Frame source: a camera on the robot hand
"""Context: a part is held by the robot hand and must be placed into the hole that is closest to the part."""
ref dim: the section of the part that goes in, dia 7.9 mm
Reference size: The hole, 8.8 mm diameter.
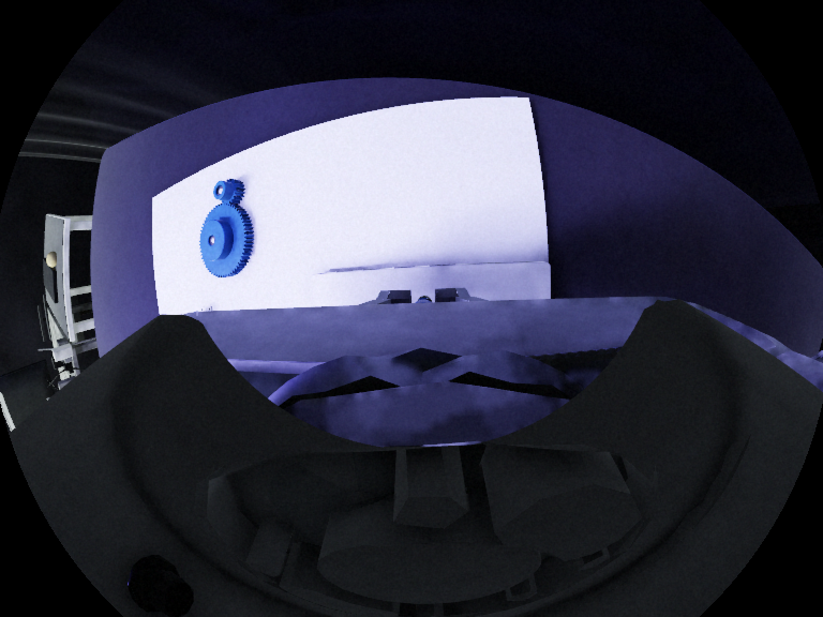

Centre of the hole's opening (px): (424,303)
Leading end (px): (424,304)
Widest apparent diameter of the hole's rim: 15 px
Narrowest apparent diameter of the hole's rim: 15 px
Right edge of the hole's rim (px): (432,303)
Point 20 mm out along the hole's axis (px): (418,309)

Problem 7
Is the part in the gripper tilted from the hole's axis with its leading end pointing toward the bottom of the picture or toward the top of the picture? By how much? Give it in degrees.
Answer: Can't tell exactly from this view: probably between 25 degrees up and 59 degrees down. A closer look or another angle would help.

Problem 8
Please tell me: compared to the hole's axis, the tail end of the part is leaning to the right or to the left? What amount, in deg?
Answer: Can't tell exactly from this view: somewhere between 45 degrees left and 39 degrees right. I'd look again from closer, or from another side.

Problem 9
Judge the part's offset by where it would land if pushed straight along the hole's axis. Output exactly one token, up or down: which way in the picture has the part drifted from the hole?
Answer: up

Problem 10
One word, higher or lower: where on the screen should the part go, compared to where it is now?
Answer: lower
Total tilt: 8 degrees
